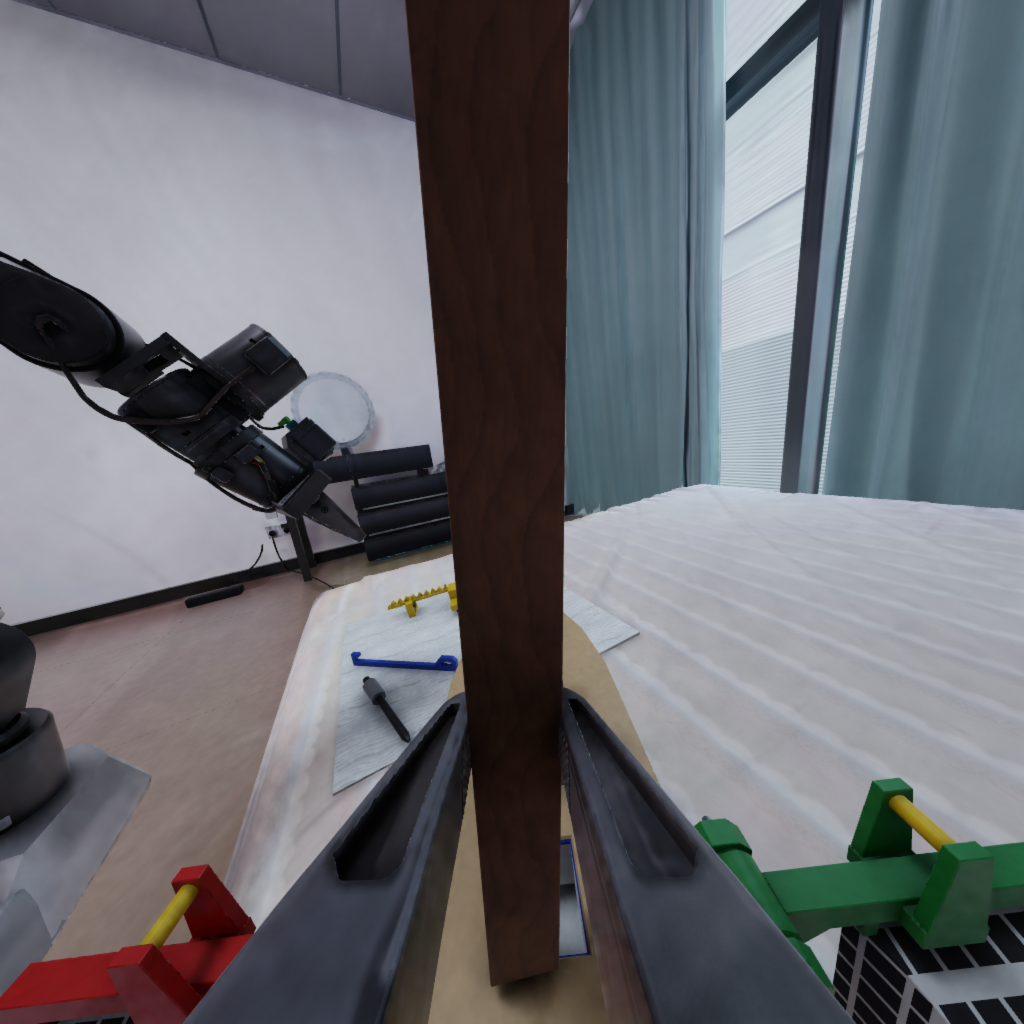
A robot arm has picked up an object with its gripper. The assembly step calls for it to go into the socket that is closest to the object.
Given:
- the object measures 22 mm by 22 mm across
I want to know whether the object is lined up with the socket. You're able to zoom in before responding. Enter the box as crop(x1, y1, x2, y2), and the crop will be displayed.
crop(340, 694, 670, 1024)
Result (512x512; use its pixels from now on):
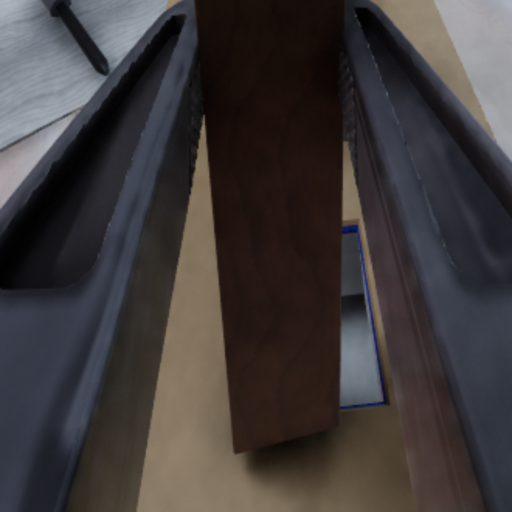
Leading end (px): [278, 361]
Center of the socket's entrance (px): [322, 305]
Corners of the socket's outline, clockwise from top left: [272, 230], [358, 220], [388, 404], [276, 416]
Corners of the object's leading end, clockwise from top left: [228, 304], [313, 284], [338, 430], [235, 458]
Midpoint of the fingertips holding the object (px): [269, 21]
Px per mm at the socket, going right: 4.1
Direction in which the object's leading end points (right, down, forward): [0.03, 0.97, 0.26]
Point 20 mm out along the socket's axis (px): [314, 248]
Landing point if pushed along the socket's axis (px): [280, 370]
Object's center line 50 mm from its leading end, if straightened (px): [247, 199]
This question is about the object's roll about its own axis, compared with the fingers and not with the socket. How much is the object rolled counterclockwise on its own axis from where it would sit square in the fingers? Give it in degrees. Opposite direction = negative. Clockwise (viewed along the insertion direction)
8
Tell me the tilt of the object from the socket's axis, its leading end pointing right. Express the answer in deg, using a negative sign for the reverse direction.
-5
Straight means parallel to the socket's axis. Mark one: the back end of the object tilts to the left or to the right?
right
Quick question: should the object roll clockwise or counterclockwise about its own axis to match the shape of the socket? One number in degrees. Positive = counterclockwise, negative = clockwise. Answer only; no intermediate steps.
-7
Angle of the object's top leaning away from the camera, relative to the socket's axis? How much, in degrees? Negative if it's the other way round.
-3
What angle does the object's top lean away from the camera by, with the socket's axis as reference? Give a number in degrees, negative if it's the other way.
-3
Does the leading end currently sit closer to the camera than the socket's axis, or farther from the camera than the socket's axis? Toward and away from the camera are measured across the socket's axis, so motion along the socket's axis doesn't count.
Closer
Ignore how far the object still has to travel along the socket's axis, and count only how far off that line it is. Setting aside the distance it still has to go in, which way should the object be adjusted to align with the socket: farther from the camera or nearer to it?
Farther
